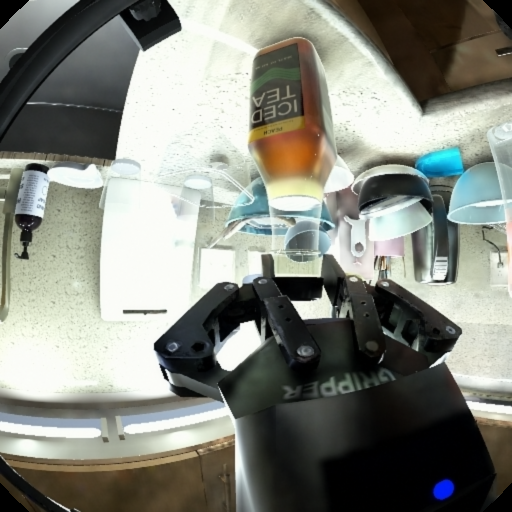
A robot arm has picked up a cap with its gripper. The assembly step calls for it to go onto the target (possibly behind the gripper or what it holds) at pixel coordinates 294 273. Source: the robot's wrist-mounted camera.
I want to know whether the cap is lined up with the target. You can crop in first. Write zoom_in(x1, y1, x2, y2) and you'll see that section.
zoom_in(250, 240, 360, 350)
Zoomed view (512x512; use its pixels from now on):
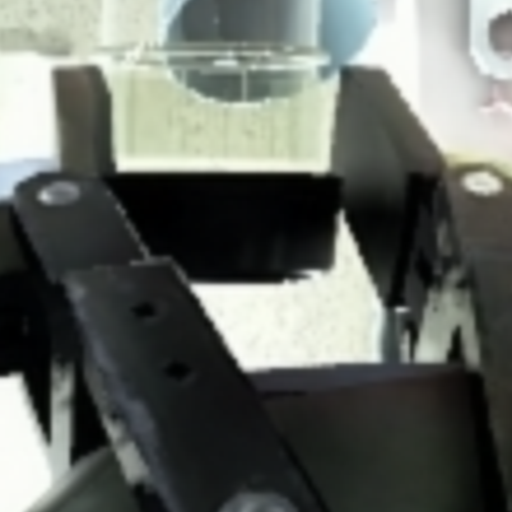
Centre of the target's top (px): (205, 158)
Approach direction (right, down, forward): [0.03, -1.00, 0.06]
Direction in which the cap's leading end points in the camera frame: [0.03, -0.99, 0.12]
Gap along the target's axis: 2.6 mm
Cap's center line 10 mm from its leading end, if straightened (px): (214, 239)
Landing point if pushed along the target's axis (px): (217, 158)
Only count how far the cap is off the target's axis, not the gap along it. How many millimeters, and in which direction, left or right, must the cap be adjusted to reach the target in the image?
1.7 mm, left
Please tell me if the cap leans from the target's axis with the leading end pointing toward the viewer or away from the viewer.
Away
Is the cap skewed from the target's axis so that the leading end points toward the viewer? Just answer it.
No
